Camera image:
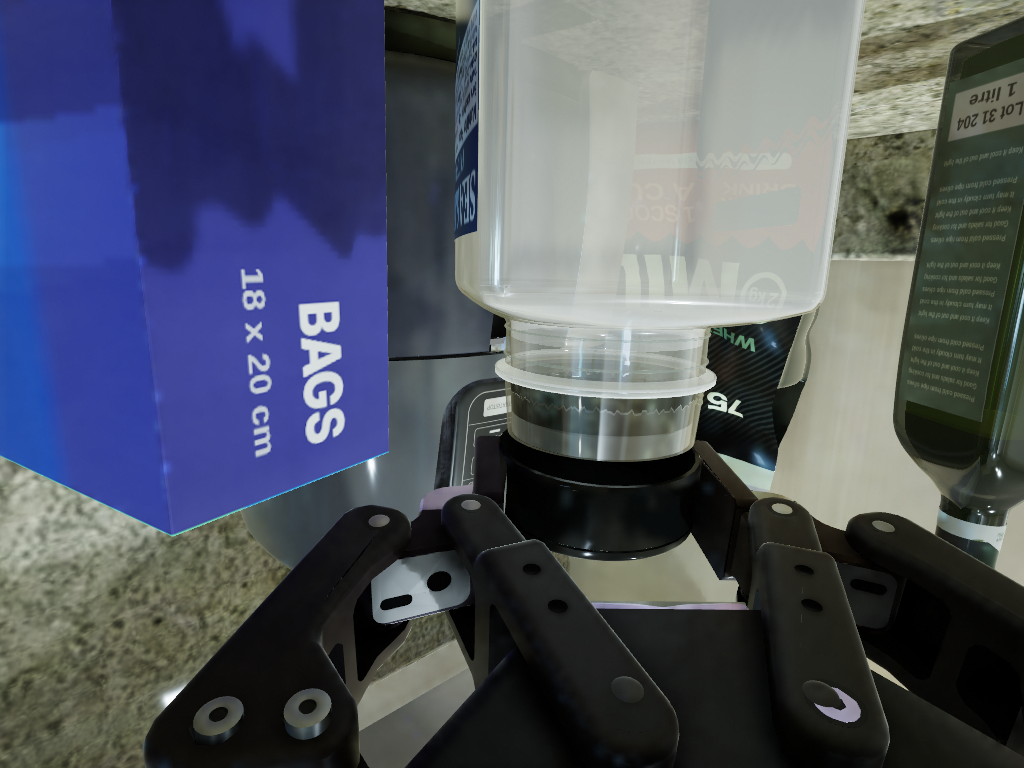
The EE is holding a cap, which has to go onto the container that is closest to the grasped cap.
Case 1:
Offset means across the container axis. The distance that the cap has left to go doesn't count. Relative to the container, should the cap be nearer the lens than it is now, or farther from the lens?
Nearer

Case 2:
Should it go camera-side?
Yes.
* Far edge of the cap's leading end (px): [599, 414]
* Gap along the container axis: 5 mm
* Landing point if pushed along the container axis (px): [598, 427]
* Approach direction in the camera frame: [0.03, -0.98, -0.20]

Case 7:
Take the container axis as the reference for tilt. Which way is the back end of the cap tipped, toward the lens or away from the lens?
Away from the lens

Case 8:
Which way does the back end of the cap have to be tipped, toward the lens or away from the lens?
Toward the lens
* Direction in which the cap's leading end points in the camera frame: [0.04, -0.96, -0.26]
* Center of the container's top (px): [599, 431]
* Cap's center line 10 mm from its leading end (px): [594, 478]
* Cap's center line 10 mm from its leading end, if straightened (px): [595, 479]

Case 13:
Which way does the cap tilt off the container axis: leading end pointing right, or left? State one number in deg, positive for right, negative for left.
1

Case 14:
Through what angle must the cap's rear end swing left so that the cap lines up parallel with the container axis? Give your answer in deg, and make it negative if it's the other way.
-1
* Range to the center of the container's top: 15.5 cm
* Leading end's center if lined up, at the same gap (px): [597, 449]
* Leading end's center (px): [597, 444]
